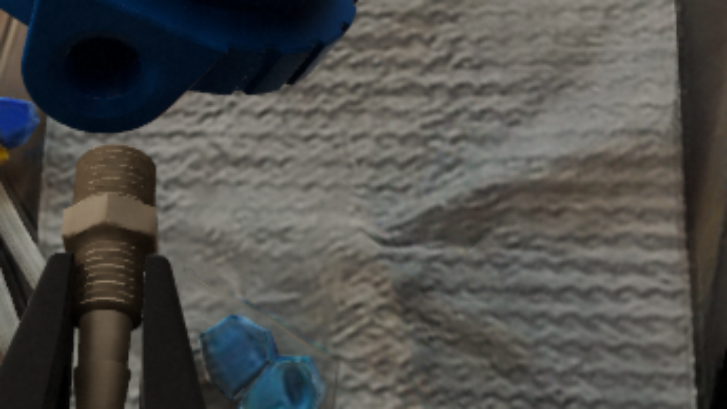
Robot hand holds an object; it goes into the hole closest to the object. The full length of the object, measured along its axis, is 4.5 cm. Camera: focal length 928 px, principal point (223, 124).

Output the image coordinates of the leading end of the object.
(116, 167)
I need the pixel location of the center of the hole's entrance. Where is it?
(102, 75)
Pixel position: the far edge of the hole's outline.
(100, 113)
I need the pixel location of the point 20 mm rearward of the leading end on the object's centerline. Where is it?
(109, 269)
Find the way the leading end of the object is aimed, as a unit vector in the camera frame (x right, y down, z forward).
[-0.02, -0.75, 0.66]
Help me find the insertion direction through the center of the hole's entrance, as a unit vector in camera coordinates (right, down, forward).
[-0.05, -0.66, 0.75]
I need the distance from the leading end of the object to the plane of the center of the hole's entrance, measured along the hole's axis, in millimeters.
14.5 mm
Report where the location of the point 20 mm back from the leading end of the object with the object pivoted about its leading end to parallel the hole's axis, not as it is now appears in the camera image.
(111, 258)
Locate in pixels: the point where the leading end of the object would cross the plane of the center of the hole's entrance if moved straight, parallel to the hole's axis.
(119, 111)
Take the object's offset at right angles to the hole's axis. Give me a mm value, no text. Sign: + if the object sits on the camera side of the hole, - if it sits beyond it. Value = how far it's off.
-7.9
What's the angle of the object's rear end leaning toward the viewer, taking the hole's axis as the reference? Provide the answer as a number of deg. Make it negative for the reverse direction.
-8
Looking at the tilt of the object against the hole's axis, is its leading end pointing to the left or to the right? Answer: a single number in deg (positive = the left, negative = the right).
-1
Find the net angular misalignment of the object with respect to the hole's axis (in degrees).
8°
